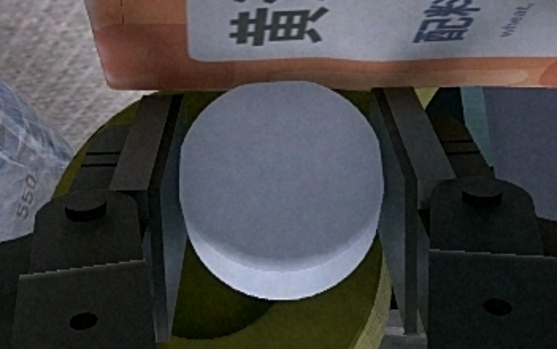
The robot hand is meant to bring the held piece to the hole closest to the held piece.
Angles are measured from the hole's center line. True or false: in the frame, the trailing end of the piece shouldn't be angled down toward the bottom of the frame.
False
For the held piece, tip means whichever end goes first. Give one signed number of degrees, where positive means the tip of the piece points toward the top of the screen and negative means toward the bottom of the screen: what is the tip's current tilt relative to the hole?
-8.3
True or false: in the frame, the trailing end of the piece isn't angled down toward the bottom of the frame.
True
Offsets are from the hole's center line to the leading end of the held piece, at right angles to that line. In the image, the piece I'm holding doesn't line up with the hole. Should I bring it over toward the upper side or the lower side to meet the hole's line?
lower
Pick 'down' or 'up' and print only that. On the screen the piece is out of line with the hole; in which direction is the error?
up
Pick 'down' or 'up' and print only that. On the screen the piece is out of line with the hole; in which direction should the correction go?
down
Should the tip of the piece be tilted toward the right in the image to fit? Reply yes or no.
yes
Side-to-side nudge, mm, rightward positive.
-15.7 mm
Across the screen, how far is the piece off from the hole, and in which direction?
15.7 mm to the right
